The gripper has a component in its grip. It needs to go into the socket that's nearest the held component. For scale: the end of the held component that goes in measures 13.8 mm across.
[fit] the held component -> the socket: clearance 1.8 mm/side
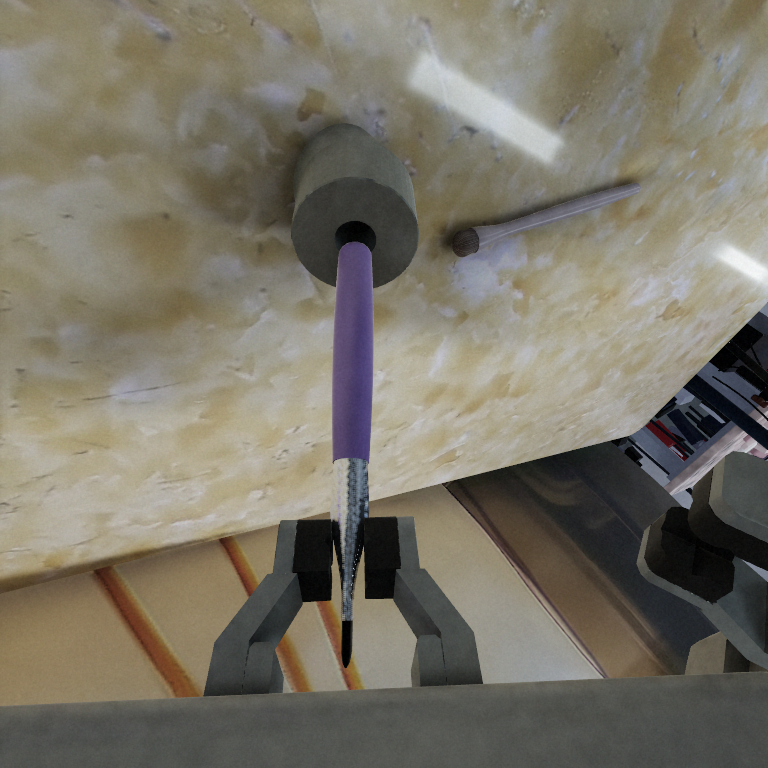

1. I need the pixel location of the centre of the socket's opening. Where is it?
(355, 240)
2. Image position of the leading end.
(355, 246)
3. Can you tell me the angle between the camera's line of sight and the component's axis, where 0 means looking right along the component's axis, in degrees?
49°
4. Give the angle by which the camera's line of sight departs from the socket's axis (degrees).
32°
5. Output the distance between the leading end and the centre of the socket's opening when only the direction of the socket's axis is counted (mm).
11.8 mm
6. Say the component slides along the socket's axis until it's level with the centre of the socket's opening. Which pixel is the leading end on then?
(355, 230)
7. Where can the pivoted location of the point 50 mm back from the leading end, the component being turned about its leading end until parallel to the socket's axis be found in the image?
(353, 334)
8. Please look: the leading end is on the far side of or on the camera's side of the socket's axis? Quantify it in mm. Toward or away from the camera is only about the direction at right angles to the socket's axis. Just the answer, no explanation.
camera's side, 4.5 mm
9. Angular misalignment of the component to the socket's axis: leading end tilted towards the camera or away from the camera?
towards
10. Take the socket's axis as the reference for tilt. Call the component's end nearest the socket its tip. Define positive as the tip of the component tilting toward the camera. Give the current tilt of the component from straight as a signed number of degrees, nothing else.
16
